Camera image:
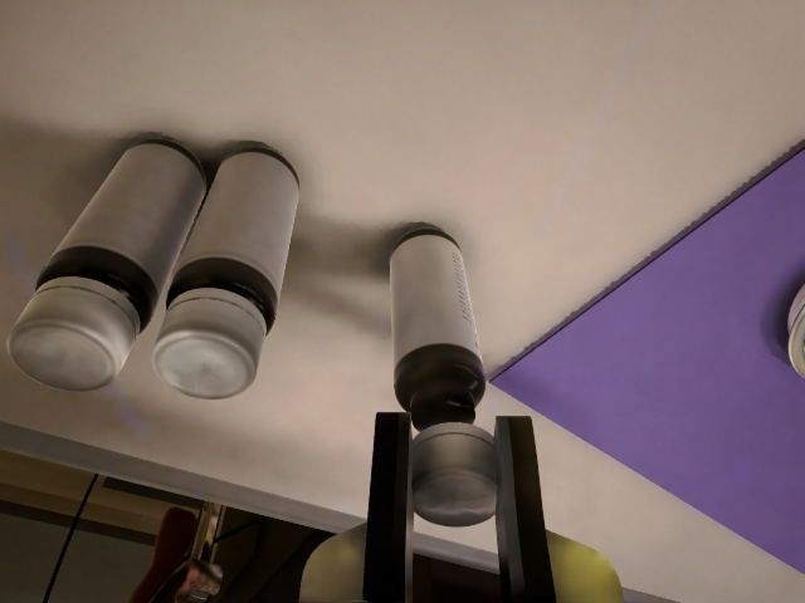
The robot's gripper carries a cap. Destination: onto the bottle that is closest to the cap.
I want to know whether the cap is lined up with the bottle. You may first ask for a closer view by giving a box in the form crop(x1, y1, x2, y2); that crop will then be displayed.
crop(350, 360, 520, 530)
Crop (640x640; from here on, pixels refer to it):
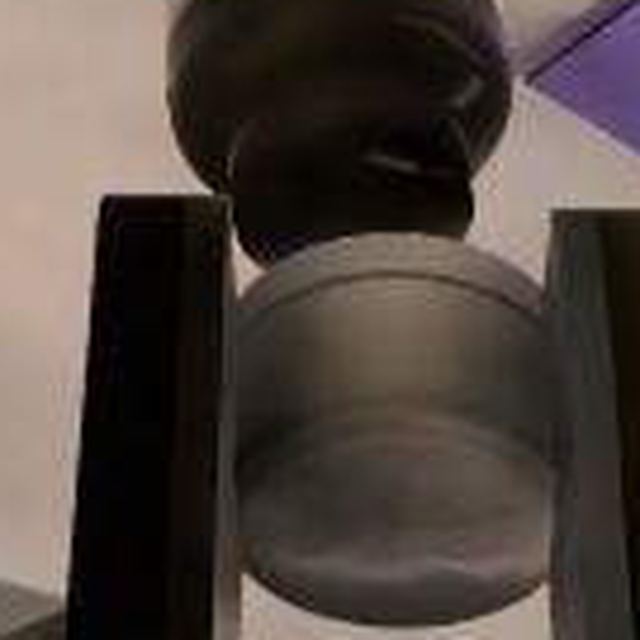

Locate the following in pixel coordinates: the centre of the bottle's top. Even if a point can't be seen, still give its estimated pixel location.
[353, 216]

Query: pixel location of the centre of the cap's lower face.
[393, 345]

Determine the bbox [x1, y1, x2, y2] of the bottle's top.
[232, 137, 475, 289]

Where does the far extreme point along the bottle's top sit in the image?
[362, 289]

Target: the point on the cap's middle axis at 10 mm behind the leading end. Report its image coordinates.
[397, 480]

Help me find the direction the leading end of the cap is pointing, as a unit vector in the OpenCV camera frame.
[0.05, -0.59, 0.81]

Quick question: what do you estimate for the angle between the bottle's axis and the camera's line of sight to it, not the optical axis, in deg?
52°

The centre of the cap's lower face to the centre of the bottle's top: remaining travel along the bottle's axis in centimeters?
0.98 cm

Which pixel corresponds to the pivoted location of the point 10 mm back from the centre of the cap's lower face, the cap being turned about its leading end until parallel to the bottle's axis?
[411, 488]

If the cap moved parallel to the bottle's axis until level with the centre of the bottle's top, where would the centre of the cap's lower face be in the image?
[378, 220]

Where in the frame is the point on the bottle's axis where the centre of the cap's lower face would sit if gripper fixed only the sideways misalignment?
[368, 341]

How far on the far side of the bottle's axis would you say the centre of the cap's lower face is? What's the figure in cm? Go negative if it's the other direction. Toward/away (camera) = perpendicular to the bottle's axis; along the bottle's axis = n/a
0.07

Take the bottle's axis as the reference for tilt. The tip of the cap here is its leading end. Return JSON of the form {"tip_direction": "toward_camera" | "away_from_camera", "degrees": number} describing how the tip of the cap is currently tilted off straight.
{"tip_direction": "away_from_camera", "degrees": 5}

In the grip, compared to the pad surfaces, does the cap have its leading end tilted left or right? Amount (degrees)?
0°

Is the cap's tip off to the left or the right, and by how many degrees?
The right, 4°

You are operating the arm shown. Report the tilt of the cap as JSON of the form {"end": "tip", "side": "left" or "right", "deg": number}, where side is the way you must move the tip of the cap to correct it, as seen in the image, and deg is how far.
{"end": "tip", "side": "left", "deg": 4}
